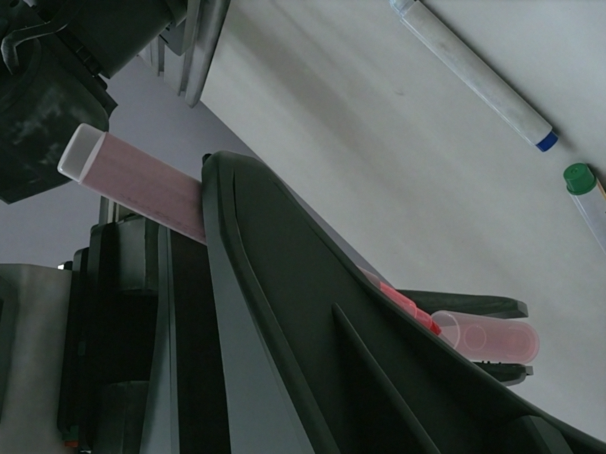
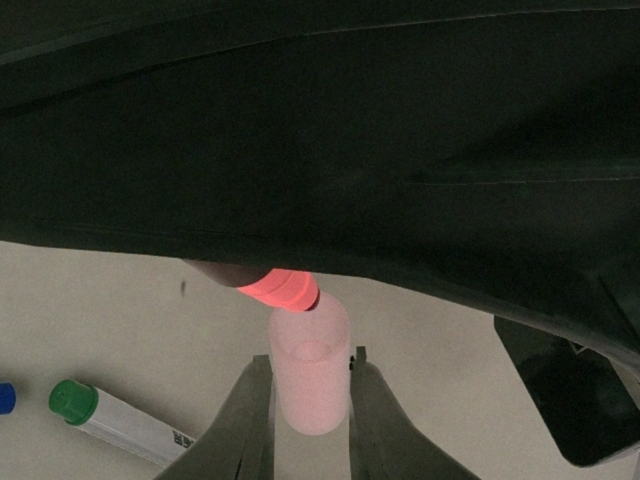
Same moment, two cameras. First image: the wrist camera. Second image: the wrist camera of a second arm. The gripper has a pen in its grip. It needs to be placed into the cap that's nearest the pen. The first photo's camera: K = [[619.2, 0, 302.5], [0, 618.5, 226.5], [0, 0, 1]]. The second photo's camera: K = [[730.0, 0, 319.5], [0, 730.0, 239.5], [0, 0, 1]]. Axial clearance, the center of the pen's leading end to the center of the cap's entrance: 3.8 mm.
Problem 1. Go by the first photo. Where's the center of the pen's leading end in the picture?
(439, 334)
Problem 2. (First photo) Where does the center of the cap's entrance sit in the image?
(441, 333)
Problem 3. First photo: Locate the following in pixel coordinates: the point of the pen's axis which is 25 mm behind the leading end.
(369, 298)
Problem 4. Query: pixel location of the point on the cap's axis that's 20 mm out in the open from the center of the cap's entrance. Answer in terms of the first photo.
(393, 327)
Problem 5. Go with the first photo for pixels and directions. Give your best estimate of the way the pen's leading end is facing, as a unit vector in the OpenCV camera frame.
[0.80, 0.43, 0.42]
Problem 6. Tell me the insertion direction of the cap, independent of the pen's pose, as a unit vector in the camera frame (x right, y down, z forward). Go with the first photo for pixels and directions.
[0.76, 0.19, 0.63]
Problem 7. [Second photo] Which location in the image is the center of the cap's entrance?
(309, 326)
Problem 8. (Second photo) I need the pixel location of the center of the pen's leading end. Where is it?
(313, 303)
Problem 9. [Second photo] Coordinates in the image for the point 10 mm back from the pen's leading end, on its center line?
(290, 284)
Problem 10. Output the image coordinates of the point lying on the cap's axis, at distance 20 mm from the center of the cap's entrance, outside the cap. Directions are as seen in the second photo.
(305, 267)
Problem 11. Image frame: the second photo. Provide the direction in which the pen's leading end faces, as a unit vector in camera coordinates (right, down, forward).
[0.30, 0.35, 0.89]
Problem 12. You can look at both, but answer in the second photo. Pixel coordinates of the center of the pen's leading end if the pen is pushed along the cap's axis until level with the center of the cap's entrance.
(313, 313)
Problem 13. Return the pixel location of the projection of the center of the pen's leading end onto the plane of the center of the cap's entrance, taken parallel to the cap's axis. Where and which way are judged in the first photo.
(448, 335)
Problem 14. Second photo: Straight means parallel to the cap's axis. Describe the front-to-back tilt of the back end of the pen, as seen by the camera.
Leaning toward the camera
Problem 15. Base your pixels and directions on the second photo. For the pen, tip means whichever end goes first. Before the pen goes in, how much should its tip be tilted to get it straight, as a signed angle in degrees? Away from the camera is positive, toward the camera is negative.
-6.2°
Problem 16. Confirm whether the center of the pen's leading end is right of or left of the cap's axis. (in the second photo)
Right
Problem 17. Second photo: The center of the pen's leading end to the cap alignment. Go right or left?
Left
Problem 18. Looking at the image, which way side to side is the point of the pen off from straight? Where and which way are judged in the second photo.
Right
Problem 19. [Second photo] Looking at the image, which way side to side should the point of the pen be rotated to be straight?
Left
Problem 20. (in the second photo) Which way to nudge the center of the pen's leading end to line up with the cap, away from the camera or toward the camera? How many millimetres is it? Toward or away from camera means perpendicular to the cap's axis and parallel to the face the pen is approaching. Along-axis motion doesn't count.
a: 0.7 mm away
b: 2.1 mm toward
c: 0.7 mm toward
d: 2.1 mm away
b
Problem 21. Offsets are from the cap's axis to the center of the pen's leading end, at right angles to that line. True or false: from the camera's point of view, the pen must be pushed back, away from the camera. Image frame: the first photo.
True
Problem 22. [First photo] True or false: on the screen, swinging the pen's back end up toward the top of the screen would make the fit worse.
True
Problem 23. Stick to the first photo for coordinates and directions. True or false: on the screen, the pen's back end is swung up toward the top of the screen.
True
